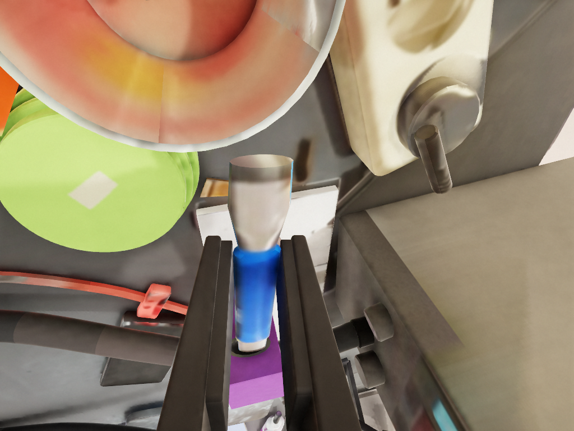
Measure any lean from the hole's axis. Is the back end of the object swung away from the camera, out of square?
No
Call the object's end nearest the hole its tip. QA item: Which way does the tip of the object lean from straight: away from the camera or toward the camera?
The tip leans 13° away from the camera.
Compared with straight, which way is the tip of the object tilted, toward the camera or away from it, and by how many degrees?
Away from the camera, 13°
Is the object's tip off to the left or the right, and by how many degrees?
The left, 4°
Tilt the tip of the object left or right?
Right
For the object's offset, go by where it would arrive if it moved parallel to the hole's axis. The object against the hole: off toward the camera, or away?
toward the camera
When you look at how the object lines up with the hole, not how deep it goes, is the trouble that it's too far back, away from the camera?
No
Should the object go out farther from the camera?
Yes
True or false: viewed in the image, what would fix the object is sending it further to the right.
False
